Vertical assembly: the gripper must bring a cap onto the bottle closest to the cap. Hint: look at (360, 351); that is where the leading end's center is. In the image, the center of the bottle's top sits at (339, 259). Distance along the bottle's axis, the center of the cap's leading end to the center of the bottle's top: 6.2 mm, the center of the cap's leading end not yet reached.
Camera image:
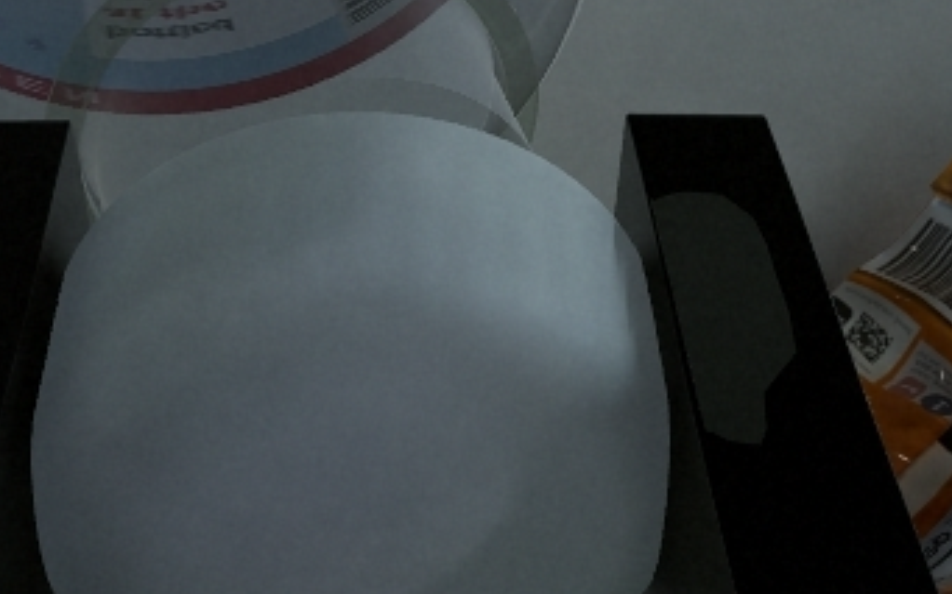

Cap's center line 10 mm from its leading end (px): (358, 514)
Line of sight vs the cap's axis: 43°
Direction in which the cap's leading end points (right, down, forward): [-0.07, -0.57, 0.82]
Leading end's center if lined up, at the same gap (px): (366, 344)
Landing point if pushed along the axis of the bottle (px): (333, 265)
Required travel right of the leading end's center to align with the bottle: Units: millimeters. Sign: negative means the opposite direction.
+0.4
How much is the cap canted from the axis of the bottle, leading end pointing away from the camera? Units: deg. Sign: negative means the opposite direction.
+5
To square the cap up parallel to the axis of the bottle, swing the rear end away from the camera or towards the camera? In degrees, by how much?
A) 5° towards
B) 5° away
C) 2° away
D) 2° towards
B
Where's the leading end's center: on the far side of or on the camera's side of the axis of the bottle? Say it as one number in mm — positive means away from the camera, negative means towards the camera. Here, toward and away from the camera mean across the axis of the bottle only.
+0.3
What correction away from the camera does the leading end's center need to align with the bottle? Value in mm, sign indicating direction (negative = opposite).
-0.3
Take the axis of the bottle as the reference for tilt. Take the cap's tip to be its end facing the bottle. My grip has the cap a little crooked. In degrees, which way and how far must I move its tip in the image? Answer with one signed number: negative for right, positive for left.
12°
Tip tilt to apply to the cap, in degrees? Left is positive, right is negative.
+12°
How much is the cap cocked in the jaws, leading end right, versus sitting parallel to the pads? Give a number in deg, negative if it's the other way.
0
